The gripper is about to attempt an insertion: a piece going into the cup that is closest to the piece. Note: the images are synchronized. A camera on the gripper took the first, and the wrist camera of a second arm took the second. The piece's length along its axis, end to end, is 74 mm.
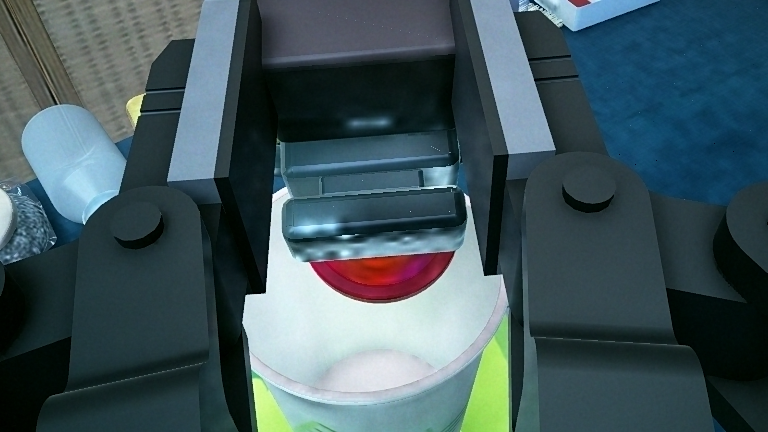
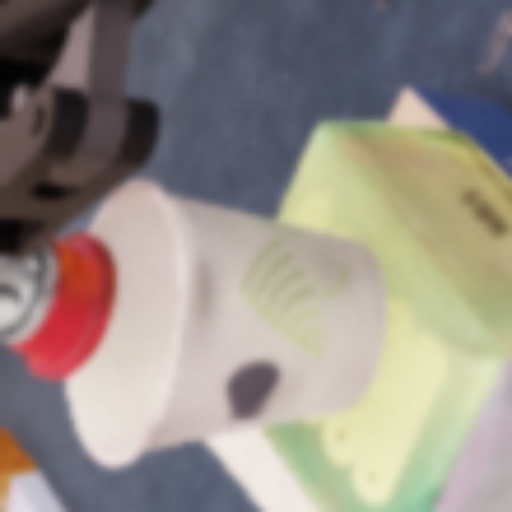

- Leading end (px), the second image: [75, 308]
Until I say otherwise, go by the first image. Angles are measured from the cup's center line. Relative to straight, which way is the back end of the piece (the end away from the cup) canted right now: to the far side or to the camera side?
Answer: Camera side
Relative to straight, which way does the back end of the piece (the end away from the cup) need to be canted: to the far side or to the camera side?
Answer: Far side
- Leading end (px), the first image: [380, 230]
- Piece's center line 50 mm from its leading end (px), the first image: [367, 125]
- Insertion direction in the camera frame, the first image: [0.07, 0.66, 0.74]
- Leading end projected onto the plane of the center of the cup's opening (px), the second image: [114, 307]
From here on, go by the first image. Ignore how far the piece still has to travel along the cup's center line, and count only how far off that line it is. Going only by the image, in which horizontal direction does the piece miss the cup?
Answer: Rightward
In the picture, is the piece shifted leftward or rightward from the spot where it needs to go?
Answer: It's shifted rightward.
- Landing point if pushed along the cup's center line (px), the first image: [384, 265]
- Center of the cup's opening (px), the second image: [119, 323]
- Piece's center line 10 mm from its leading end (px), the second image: [51, 299]
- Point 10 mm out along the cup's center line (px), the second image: [90, 324]
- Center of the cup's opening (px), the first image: [362, 268]
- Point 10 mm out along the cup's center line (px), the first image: [358, 242]
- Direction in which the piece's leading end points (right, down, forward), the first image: [0.04, 0.38, 0.92]
